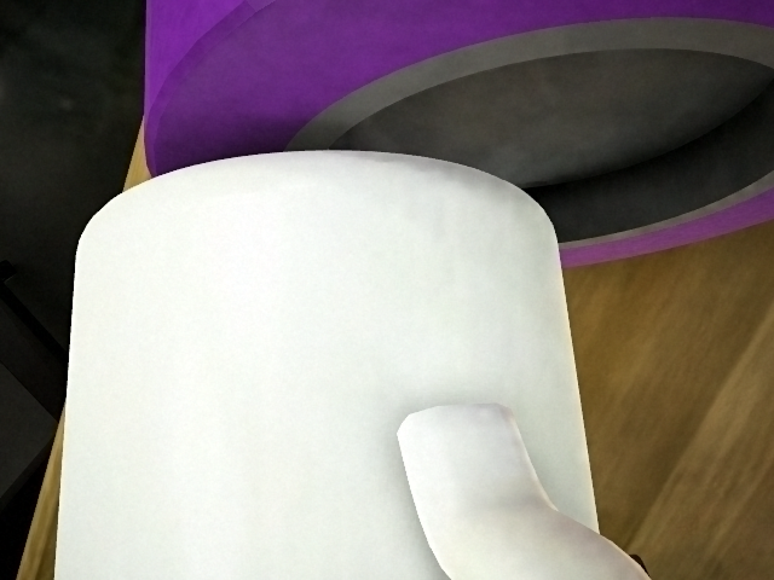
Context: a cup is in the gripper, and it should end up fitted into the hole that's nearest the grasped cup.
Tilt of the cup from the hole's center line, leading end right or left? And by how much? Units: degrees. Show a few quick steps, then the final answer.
Leading end at (326, 225)
30 mm back along its center line: (336, 428)
If it were straight, that would be at (336, 428)
The difference has a component of 1.2 px left
At about 7.04 px/mm, that's 1.2 / 7.04 = 0.2 mm
Its back end leans asin(0.2 / 30) = 0° that way
Answer: 0 degrees
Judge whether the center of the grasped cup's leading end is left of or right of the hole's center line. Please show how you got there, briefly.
Leading end at (326, 225), hole at (546, 182)
Gap along the axis ≈ 3.1 mm
Pushed straight in, it lands at (325, 205)
Its miss has a component of 222.6 px left
Scale that way ≈ 6.73 px/mm
Offset = 222.6 / 6.73 = 33.1 mm
Answer: Left
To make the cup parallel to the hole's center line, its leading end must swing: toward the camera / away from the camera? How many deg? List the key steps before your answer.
Leading end at (326, 225)
30 mm back along its center line: (336, 428)
If it were straight, that would be at (336, 428)
The difference has a component of 0.9 px away from the camera
At about 1.27 px/mm, that's 0.9 / 1.27 = 0.7 mm
Its back end leans asin(0.7 / 30) = 1° that way, so its leading end points toward the camera
Answer: Away, 1 degree
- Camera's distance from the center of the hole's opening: 10.1 cm
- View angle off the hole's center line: 69 degrees
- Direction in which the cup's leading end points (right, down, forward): [-0.06, -0.98, 0.21]
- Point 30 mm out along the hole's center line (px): (574, 387)
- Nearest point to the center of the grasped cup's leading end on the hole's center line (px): (549, 201)
